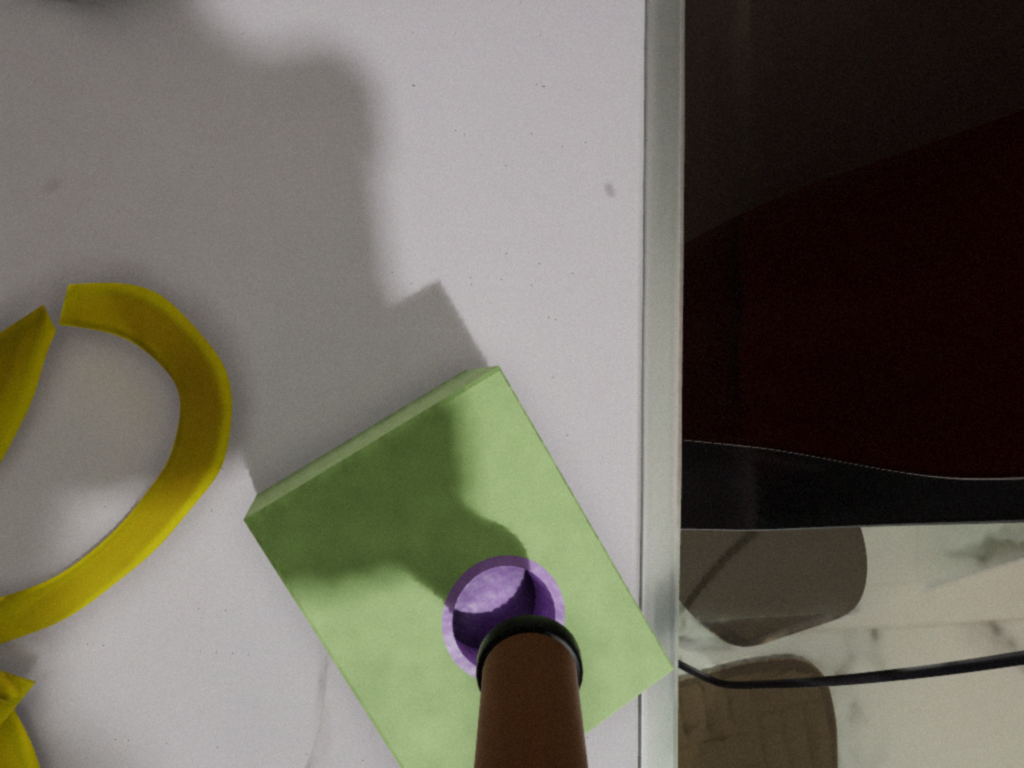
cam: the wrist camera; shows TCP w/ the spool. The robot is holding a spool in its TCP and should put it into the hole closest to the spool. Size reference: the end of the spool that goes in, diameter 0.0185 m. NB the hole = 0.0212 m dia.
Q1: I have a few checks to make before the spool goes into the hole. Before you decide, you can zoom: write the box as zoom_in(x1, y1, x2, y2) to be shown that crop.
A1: zoom_in(410, 458, 720, 768)
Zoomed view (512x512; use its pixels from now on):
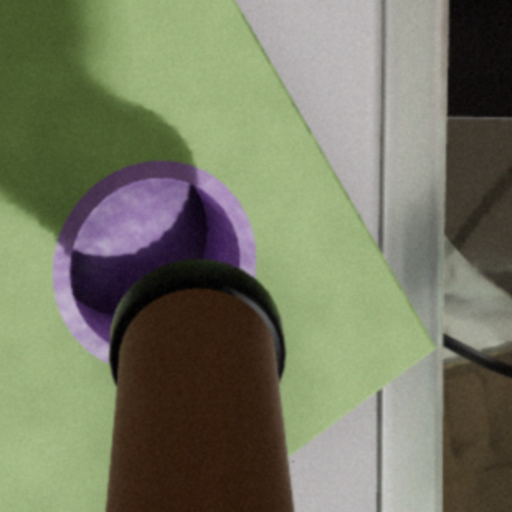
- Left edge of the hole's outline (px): [69, 272]
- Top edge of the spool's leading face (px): [197, 255]
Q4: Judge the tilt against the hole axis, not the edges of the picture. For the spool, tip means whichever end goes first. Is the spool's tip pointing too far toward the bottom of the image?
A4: No
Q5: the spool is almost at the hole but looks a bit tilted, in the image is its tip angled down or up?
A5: its tip is angled up.
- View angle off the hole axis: 20°
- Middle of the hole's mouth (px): [156, 266]
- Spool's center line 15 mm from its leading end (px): [200, 420]
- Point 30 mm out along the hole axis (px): [225, 347]
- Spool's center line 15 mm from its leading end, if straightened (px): [237, 384]
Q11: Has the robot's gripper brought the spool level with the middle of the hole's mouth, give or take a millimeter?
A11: No
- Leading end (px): [196, 334]
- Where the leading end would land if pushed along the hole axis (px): [156, 284]
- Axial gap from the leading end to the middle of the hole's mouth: 19.0 mm
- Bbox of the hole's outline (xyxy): [70, 178, 239, 354]
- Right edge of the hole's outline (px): [240, 260]
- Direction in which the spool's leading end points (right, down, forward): [0.00, -0.23, 0.97]
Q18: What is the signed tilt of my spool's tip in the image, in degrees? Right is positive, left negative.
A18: 13°
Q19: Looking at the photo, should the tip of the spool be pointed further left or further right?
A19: It should be pointed further left.
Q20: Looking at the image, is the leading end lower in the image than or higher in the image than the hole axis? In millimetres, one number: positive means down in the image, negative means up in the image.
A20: +2.2
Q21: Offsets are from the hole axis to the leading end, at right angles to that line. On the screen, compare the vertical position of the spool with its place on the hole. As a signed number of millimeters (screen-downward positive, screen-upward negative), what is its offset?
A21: +2.2 mm
